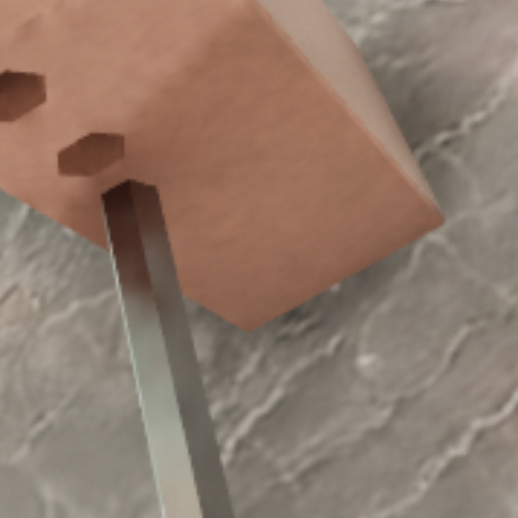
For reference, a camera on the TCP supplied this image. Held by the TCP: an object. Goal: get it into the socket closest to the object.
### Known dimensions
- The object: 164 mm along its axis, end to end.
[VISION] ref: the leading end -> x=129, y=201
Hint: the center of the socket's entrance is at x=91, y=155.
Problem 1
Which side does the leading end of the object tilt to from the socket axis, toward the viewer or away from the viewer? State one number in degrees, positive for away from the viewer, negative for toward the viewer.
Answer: 15
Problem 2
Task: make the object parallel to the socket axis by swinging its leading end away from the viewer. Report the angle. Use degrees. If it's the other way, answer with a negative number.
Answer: -15
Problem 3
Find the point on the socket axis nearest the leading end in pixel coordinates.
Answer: x=103, y=186
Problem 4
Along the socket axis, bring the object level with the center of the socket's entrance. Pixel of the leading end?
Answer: x=117, y=171
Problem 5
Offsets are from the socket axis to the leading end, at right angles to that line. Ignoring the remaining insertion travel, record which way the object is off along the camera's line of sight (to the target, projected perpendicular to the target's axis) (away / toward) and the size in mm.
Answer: Away, 3.9 mm
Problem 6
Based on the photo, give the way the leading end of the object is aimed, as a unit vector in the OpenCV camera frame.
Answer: [-0.21, -0.76, 0.61]
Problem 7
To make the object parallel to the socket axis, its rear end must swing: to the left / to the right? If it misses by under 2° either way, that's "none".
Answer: right
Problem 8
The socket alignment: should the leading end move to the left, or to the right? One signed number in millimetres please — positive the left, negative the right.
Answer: 1.4
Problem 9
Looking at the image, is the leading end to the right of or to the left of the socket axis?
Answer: right
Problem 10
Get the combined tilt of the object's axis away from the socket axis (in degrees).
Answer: 17°
